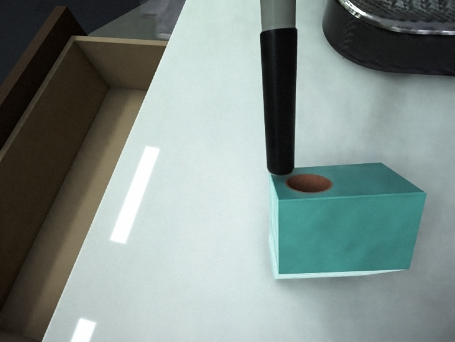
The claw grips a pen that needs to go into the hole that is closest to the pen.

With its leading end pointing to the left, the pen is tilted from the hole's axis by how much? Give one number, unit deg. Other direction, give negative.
-1

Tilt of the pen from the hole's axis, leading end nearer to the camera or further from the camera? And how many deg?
nearer, 1°

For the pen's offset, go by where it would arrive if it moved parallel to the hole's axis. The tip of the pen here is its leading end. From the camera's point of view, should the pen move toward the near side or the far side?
Toward the near side.

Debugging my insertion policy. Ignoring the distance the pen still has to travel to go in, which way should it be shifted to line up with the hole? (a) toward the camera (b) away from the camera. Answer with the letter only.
a

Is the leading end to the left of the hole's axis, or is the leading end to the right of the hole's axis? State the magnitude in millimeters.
left, 10.7 mm

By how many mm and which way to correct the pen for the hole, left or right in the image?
10.7 mm right
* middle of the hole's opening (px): [308, 182]
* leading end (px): [280, 173]
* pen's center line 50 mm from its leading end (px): [278, 37]
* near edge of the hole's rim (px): [309, 192]
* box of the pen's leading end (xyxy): [268, 169, 292, 178]
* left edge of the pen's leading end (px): [268, 173]
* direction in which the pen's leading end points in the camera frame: [0.09, 0.93, 0.36]
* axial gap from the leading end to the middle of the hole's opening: 1.5 mm
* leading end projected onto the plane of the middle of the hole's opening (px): [280, 176]
